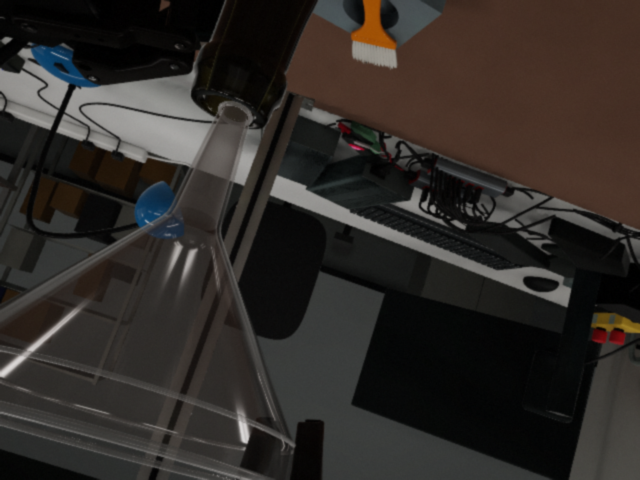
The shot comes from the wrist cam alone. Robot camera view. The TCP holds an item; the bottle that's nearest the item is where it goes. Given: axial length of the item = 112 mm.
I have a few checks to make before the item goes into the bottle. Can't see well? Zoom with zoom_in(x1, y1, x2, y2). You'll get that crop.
zoom_in(120, 10, 320, 210)
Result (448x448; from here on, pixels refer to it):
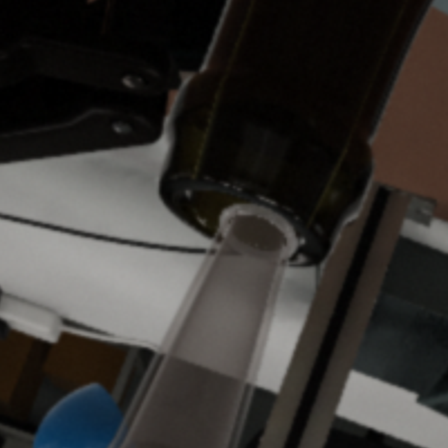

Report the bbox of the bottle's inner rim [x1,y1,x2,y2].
[182, 190, 304, 255]

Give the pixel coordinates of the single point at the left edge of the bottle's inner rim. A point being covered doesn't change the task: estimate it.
(182, 198)

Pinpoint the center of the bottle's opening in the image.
(243, 224)

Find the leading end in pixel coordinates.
(259, 229)

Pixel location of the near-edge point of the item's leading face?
(268, 206)

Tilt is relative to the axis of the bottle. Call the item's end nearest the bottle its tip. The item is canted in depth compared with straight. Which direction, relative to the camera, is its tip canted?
Away from the camera

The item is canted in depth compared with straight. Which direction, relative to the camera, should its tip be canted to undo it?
Toward the camera

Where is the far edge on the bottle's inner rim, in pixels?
(236, 243)

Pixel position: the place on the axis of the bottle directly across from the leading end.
(238, 238)

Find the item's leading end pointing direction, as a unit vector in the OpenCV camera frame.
[0.23, -0.87, 0.44]

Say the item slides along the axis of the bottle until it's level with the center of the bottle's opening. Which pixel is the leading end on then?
(265, 214)

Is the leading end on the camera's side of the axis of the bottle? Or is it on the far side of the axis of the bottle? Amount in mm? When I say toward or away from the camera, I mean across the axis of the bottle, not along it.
Camera's side, 7.7 mm

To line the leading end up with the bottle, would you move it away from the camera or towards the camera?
Away

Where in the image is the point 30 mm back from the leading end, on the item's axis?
(196, 391)

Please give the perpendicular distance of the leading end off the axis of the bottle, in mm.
8.1 mm
